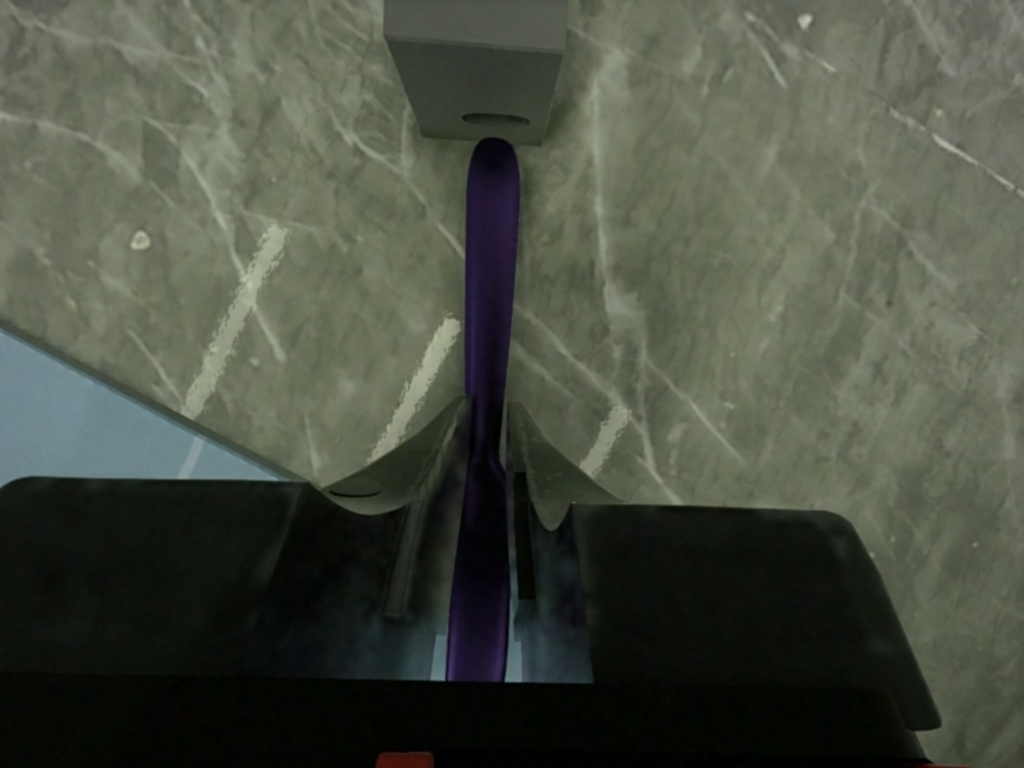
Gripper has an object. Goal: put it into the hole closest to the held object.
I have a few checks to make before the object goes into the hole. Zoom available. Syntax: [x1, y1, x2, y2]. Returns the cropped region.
[380, 40, 660, 320]
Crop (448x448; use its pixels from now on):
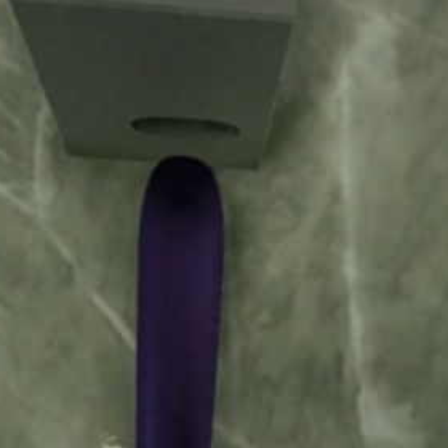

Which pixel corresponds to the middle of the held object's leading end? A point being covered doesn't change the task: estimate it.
(183,158)

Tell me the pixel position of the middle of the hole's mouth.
(185,128)

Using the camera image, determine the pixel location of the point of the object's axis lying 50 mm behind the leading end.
(172,405)

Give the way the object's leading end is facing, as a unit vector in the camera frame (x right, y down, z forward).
[0.04, -1.00, 0.03]

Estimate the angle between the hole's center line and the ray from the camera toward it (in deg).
67°

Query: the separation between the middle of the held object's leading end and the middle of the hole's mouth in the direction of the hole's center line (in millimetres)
7.5 mm

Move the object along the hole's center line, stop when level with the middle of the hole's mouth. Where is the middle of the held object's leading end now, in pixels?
(185,118)

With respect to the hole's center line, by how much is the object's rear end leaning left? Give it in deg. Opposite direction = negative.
-1

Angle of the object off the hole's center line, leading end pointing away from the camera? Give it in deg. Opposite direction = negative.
8

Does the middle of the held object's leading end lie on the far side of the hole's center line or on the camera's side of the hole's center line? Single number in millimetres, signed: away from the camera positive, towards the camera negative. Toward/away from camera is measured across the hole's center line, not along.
-4.5
